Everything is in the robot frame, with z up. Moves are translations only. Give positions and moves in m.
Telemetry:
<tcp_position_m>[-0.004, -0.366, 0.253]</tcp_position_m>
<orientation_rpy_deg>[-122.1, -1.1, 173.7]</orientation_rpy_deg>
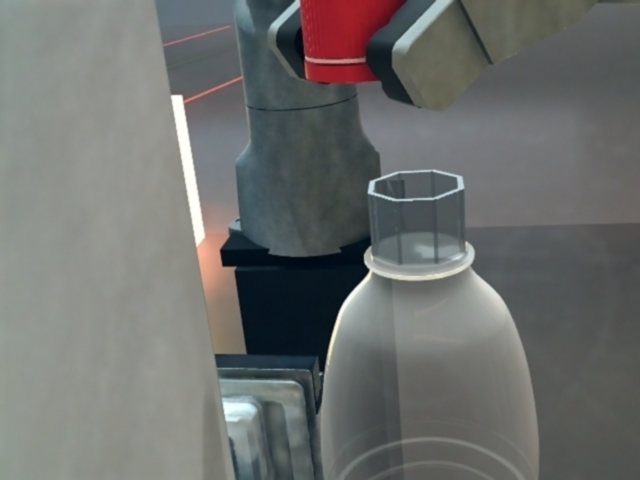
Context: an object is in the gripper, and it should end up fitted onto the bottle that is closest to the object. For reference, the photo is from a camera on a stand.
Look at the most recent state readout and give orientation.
[-122.1, -1.1, 173.7]

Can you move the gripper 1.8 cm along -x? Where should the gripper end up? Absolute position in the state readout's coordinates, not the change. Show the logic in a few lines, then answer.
Now at [-0.004, -0.366, 0.253]
Move by [-0.018, 0.000, 0.000]
x: -0.004 - 0.018 = -0.022
y: -0.366 + 0.000 = -0.366
z: 0.253 + 0.000 = 0.253
=> [-0.022, -0.366, 0.253]

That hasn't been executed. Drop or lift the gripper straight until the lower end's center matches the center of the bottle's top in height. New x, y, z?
[-0.004, -0.366, 0.223]
